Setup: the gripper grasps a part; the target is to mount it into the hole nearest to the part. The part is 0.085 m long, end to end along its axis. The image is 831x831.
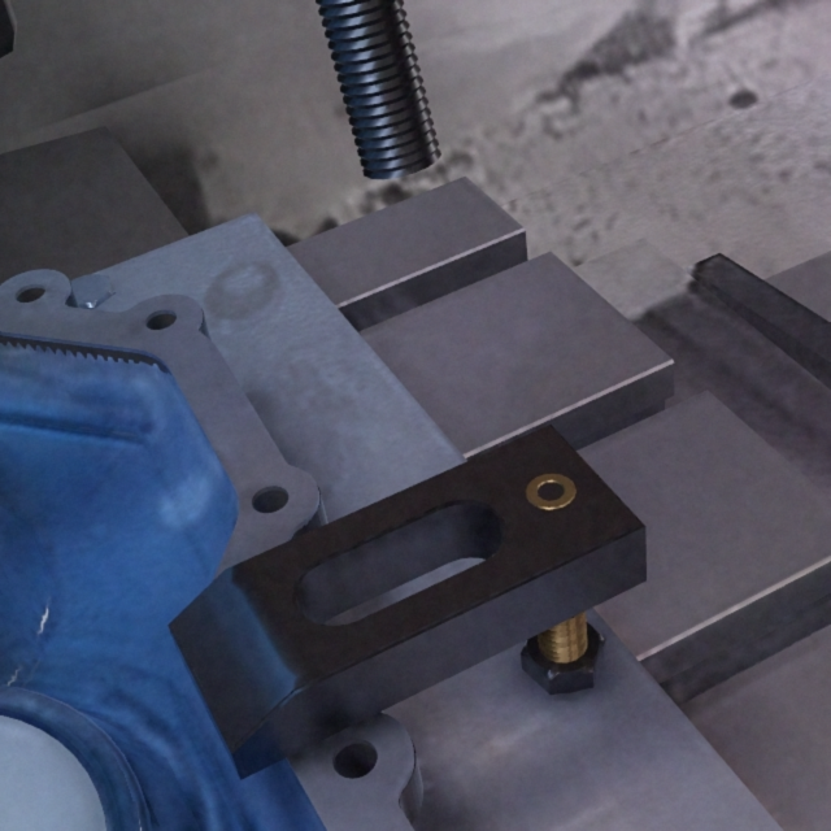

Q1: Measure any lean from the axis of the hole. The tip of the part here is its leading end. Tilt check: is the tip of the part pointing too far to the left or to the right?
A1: right
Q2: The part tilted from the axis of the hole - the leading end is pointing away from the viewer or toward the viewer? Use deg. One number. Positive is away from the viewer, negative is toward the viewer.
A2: -12.2
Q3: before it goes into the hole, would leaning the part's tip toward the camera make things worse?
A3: yes
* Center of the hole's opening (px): (402, 560)
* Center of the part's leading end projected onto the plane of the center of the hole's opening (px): (454, 504)
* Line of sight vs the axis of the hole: 42.9°
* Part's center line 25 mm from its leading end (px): (367, 29)
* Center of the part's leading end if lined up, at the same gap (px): (335, 216)
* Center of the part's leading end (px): (401, 162)
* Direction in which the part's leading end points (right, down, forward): [0.24, 0.84, 0.49]
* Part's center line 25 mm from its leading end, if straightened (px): (382, 37)
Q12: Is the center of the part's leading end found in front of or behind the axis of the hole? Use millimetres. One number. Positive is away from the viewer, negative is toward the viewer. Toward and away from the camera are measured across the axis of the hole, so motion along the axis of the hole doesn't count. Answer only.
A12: 14.0
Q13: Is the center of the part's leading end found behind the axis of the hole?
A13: Yes
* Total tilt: 13.3°
